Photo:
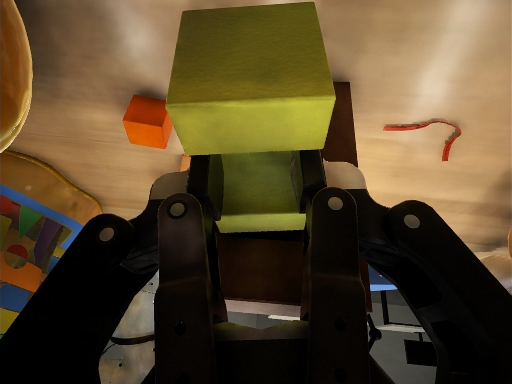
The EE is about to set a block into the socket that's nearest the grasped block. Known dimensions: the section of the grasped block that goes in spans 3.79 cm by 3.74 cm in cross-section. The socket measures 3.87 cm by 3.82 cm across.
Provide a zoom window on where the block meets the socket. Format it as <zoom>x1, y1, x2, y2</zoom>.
<zoom>90, 0, 390, 300</zoom>
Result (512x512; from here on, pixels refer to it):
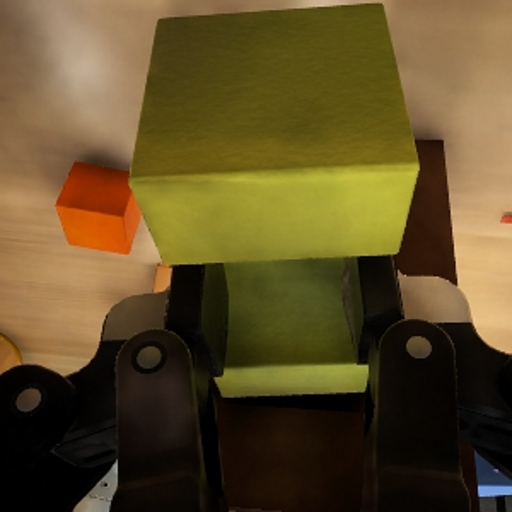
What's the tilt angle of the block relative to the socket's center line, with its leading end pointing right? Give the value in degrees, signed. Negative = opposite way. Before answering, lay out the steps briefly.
Leading end at (291,332)
50 mm back along its center line: (279,205)
If it were straight, that would be at (281,206)
The difference has a component of 1.9 px left
At about 5.29 px/mm, that's 1.9 / 5.29 = 0.4 mm
Its tail end leans asin(0.4 / 50) = 0° that way
Answer: 0
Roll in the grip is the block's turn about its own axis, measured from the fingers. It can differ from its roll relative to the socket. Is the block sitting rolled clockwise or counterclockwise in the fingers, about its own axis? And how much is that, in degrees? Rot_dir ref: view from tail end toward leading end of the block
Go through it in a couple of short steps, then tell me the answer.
Across its leading end, its midline runs from (224,335) to (358,329)
Square in the fingers, that would run from (224,335) to (358,328)
So it's rolled about 0°
Answer: 0°
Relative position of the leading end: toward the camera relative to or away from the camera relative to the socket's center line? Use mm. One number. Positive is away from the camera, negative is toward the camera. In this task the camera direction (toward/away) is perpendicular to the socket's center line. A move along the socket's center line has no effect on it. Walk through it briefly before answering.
Leading end at (291,332), socket at (292,341)
Gap along the axis ≈ 1.8 mm
Pushed straight in, it lands at (291,335)
Its miss has a component of 6.5 px away from the camera
Scale that way ≈ 3.16 px/mm
Offset = 6.5 / 3.16 = 2.1 mm
Answer: +2.1
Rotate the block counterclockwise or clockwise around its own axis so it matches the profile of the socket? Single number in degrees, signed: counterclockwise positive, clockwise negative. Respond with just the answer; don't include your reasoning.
-6
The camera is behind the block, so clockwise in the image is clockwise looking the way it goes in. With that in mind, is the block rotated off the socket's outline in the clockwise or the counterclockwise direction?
It's rotated off in the counterclockwise direction.
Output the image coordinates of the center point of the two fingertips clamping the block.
(283,202)
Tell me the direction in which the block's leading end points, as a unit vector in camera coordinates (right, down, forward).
[0.06, 0.49, 0.87]
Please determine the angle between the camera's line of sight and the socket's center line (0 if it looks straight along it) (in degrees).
27°
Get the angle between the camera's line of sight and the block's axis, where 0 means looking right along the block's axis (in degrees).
29°
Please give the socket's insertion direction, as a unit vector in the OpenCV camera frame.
[0.05, 0.48, 0.87]
